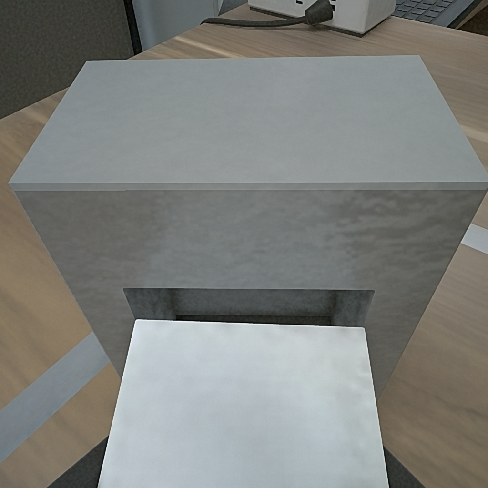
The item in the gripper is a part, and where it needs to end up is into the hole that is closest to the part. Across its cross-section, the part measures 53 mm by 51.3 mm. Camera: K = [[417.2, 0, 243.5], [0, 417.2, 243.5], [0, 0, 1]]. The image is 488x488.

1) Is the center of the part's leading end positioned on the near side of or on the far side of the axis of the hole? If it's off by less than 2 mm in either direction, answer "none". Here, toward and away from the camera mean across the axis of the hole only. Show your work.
Leading end at (248, 364), hole at (249, 348)
Gap along the axis ≈ 2.0 mm
Pushed straight in, it lands at (248, 358)
Its miss has a component of 9.4 px to the far side
Scale that way ≈ 1.73 px/mm
Offset = 9.4 / 1.73 = 5.4 mm
Final answer: Far side
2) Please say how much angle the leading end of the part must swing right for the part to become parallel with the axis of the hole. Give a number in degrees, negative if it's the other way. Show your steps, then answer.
Leading end at (248, 364)
20 mm back along its center line: (245, 442)
If it were straight, that would be at (246, 440)
The difference has a component of 0.7 px left
At about 4.04 px/mm, that's 0.7 / 4.04 = 0.2 mm
Its tail end leans asin(0.2 / 20) = 1° that way, so its leading end points right
Final answer: -1
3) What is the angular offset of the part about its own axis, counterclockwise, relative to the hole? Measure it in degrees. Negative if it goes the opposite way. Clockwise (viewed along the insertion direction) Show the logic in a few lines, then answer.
Across its leading end, its midline runs from (154, 361) to (344, 368)
Matched to the hole, that would run from (154, 362) to (344, 367)
So it's rolled about 2° clockwise
Final answer: -2
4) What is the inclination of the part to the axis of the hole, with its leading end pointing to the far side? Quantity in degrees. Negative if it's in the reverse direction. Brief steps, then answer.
If it were straight, the part would be seen about 64° from end-on
It's seen about 68° from end-on
Its tail end leans 68 - 64 = 4° to the far side, so its leading end points to the near side
Final answer: -4
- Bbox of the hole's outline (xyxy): [122, 287, 375, 392]
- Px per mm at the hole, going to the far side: 1.8
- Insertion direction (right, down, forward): [0.03, -0.74, 0.67]
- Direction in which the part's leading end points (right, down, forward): [0.04, -0.78, 0.62]
